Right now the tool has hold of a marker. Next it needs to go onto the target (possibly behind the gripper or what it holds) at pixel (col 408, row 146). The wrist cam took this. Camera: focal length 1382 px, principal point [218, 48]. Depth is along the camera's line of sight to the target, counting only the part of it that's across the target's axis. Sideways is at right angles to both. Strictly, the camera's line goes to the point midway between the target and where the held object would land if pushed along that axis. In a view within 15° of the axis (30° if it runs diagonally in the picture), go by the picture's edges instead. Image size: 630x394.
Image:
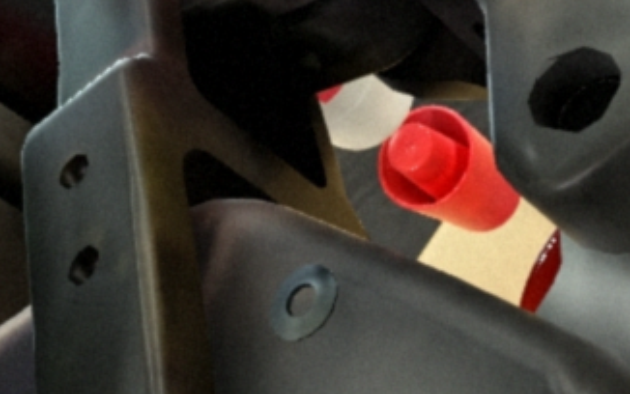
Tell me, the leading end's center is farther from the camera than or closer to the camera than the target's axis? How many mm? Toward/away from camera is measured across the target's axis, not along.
Closer, 1.7 mm
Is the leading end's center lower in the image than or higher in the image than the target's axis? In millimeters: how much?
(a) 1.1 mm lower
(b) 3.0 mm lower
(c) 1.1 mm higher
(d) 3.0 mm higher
d
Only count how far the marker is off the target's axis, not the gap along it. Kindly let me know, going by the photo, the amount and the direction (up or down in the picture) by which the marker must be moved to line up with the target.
Down, 3.0 mm
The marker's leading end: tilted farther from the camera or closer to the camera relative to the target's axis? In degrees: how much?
Farther, 0.9°
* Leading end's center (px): [366, 98]
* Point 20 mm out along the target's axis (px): [344, 106]
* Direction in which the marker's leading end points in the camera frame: [0.60, 0.37, 0.71]
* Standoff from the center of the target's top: 18.7 mm
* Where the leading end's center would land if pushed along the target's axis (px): [424, 136]
